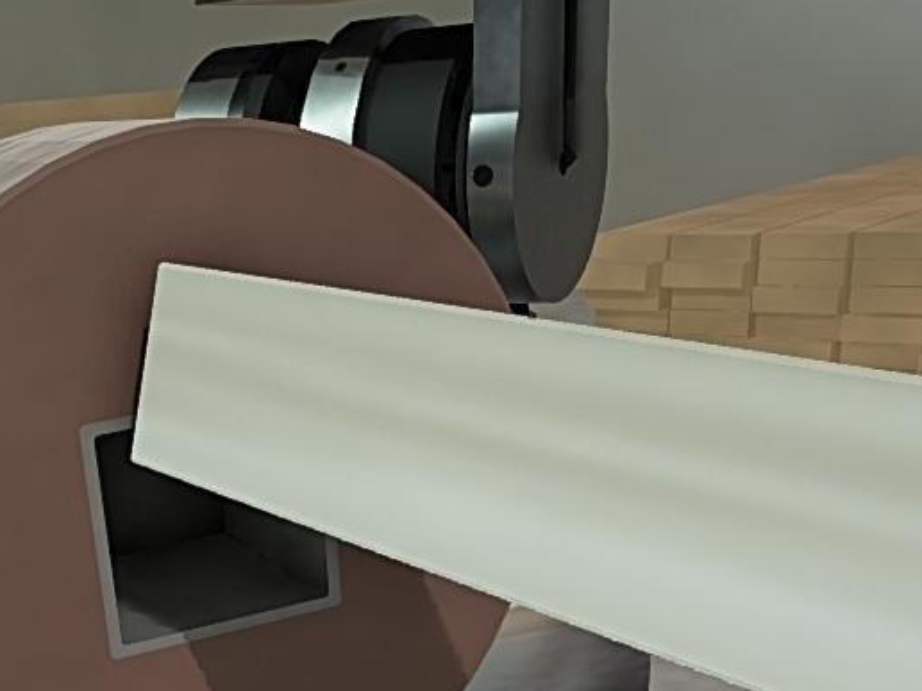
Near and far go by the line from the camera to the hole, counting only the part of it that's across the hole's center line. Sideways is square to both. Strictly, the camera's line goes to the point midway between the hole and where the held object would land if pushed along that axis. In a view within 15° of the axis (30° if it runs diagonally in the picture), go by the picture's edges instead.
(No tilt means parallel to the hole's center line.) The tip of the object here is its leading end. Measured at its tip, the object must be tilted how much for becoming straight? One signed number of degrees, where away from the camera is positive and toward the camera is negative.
+11°
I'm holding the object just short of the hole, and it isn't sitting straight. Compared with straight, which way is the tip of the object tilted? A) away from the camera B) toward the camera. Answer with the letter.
B
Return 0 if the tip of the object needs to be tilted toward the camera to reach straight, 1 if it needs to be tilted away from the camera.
1
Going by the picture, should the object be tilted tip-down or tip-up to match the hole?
tip-up
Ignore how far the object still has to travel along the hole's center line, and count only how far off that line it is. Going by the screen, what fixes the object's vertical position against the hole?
Bring it lower
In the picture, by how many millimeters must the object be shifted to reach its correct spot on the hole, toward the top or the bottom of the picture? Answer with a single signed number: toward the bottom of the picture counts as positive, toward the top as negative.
+12.4 mm
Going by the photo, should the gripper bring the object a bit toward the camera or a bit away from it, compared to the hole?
A bit away from the camera, 8.2 mm.
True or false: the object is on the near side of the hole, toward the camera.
True
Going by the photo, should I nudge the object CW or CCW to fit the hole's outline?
Nudge it 17° CCW.
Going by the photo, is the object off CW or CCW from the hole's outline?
It's off 17° CW.
